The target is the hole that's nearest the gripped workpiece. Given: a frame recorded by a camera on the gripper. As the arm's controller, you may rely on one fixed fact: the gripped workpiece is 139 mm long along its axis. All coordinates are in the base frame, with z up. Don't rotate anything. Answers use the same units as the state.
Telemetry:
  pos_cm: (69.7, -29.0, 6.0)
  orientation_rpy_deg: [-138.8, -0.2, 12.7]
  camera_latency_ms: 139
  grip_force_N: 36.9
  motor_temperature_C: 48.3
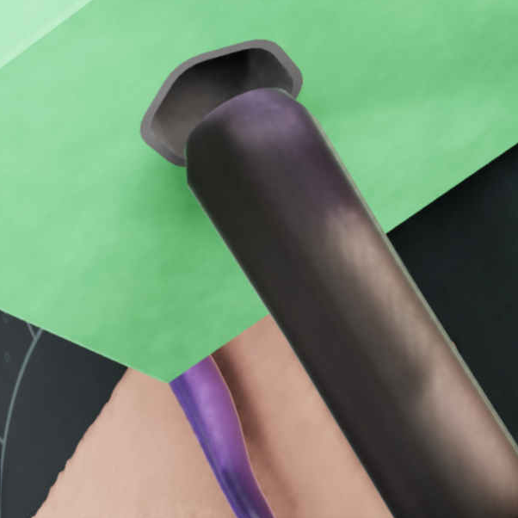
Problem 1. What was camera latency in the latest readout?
139 ms
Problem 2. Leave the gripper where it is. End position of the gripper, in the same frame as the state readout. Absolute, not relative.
(69.7, -29.0, 6.0)
